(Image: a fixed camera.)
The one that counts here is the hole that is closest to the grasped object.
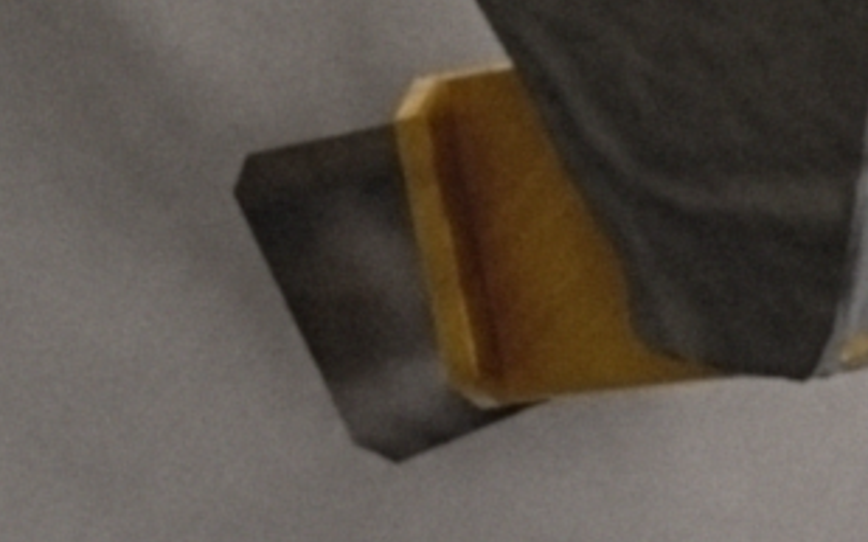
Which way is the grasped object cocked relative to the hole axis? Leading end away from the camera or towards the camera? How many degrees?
towards, 0.7°
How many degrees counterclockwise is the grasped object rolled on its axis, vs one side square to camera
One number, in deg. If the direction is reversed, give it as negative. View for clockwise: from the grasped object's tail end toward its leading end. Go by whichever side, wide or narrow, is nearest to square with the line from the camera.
+4.0
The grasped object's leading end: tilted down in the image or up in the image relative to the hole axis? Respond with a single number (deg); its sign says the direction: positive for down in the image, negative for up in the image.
-17.1
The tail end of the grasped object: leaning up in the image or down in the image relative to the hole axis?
down
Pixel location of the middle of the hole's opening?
x=483, y=259
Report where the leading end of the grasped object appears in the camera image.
x=583, y=207
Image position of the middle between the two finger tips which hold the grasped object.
x=747, y=281
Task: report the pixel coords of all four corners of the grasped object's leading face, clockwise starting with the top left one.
x=382, y=85, x=692, y=34, x=743, y=304, x=450, y=418
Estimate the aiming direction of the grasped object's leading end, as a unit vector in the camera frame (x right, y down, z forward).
[-0.92, 0.11, 0.38]
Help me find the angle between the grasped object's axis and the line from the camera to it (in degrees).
57.3°
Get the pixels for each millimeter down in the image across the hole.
17.0
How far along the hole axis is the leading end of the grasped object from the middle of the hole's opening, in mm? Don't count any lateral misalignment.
8.1 mm
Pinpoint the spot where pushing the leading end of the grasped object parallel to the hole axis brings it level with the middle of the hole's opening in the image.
x=485, y=260
